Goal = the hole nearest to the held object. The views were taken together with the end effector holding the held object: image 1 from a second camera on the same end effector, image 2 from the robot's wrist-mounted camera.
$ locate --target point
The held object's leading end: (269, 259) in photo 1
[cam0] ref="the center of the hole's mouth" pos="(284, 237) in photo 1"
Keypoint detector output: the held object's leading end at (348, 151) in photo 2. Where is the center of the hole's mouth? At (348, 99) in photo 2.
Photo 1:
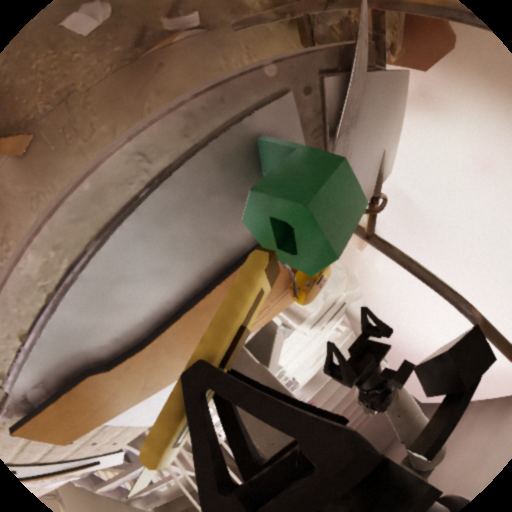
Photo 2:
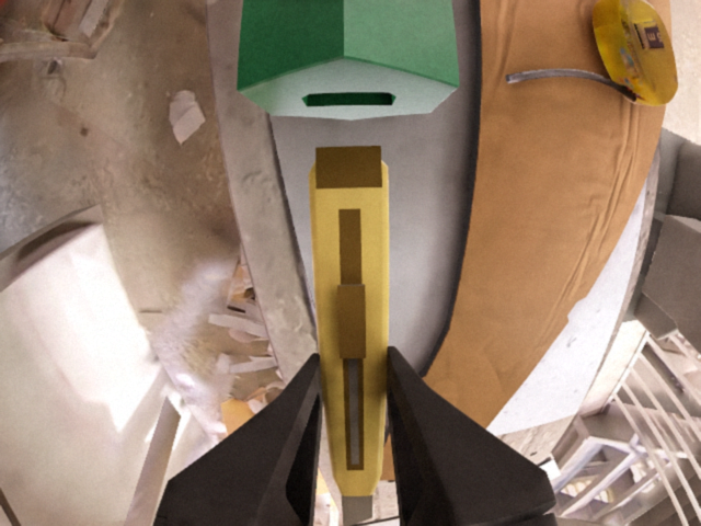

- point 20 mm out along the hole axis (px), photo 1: (267, 258)
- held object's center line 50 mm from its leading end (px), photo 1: (231, 328)
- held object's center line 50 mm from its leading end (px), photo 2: (351, 291)
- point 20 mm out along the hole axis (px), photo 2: (349, 151)
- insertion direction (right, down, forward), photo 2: [-0.01, -0.97, -0.26]
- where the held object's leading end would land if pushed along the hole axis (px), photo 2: (347, 98)
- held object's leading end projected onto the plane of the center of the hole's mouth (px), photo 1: (286, 238)
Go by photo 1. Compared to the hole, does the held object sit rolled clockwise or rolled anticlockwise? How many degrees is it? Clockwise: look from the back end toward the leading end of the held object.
clockwise, 1°
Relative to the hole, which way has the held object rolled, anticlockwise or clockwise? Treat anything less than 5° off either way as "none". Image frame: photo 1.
none
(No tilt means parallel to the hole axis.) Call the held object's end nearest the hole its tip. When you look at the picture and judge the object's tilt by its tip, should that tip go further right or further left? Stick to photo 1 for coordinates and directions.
The tip should go further right.
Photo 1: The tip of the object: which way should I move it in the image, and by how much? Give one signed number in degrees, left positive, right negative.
-9°
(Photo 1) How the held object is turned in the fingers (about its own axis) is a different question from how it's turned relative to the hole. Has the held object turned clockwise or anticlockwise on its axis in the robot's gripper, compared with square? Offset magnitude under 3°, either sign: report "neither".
neither
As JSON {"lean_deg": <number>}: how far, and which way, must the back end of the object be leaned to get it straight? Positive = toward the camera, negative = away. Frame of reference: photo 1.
{"lean_deg": -5}
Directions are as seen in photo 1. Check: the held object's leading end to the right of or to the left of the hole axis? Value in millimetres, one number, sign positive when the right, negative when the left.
1.2
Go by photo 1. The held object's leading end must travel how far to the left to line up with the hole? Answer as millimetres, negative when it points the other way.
1.2
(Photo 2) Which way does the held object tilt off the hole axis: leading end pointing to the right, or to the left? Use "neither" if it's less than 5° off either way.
neither
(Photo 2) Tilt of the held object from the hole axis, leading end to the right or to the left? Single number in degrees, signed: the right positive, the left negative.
-1
